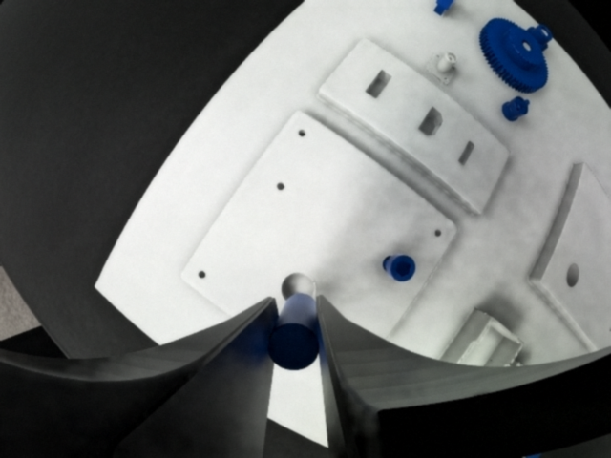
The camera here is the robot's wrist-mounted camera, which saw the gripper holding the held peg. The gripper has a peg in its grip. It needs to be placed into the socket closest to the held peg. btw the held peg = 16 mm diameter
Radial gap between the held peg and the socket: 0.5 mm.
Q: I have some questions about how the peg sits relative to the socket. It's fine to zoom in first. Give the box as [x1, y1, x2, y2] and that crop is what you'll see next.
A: [240, 280, 360, 400]
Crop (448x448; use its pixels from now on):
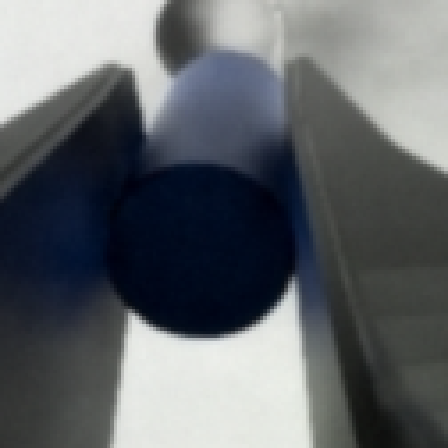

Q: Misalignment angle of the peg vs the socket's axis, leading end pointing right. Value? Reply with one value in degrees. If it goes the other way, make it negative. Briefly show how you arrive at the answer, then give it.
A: Leading end at x=228, y=112
30 mm back along its center line: x=213, y=185
If it were straight, that would be at x=231, y=191
The difference has a component of 17.9 px left
At about 10.19 px/mm, that's 17.9 / 10.19 = 1.8 mm
Its rear end leans asin(1.8 / 30) = 3° that way, so its leading end points right
Answer: 3

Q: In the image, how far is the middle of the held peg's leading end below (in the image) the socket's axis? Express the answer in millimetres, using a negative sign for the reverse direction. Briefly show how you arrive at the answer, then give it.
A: Leading end at x=228, y=112, socket at x=219, y=36
Gap along the axis ≈ 13.8 mm
Pushed straight in, it lands at x=227, y=85
Its miss has a component of 49.6 px down in the image
Scale that way ≈ 7.09 px/mm
Offset = 49.6 / 7.09 = 7.0 mm
Answer: 7.0

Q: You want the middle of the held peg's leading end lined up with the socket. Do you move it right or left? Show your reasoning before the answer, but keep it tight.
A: Leading end at x=228, y=112, socket at x=219, y=36
Gap along the axis ≈ 13.8 mm
Pushed straight in, it lands at x=227, y=85
Its miss has a component of 7.7 px right
Scale that way ≈ 7.33 px/mm
Offset = 7.7 / 7.33 = 1.1 mm
Answer: left
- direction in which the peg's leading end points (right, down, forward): [0.03, 0.03, 1.00]
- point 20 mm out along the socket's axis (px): x=219, y=69
